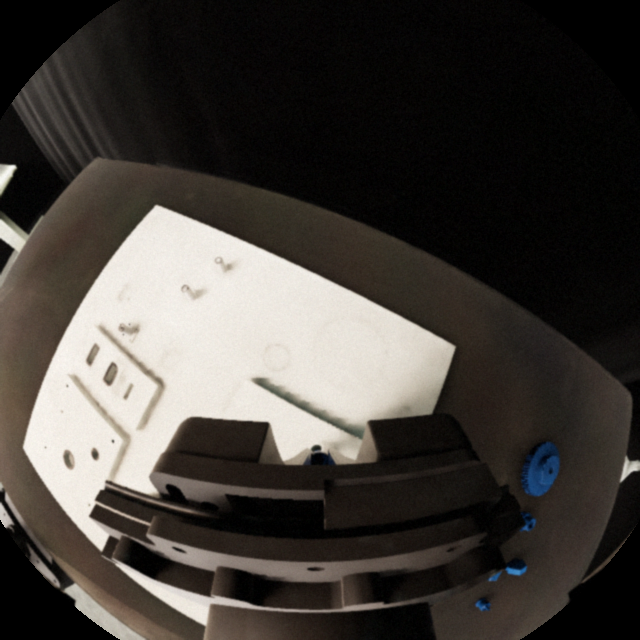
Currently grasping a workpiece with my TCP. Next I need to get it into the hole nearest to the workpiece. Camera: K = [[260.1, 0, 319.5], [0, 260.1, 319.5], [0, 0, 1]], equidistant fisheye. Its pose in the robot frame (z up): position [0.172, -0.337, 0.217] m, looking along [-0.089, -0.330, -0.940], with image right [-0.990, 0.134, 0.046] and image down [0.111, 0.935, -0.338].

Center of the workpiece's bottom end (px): (318, 454)
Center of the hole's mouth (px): (316, 450)
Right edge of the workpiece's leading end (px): (323, 454)
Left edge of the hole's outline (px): (310, 450)
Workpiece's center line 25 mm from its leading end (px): (319, 461)
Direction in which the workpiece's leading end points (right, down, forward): [-0.04, 0.35, 0.94]
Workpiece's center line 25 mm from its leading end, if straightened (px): (319, 461)
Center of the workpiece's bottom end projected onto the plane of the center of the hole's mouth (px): (317, 452)
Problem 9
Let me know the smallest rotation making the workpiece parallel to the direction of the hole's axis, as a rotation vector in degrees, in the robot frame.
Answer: [-1, 0, 0]
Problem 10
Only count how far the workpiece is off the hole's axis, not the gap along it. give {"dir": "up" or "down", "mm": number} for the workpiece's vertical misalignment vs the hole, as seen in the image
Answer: {"dir": "down", "mm": 1}
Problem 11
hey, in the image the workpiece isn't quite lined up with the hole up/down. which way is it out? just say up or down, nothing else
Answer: down
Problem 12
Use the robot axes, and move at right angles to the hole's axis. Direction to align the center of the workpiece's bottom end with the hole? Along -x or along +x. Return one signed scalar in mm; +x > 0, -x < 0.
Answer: 0
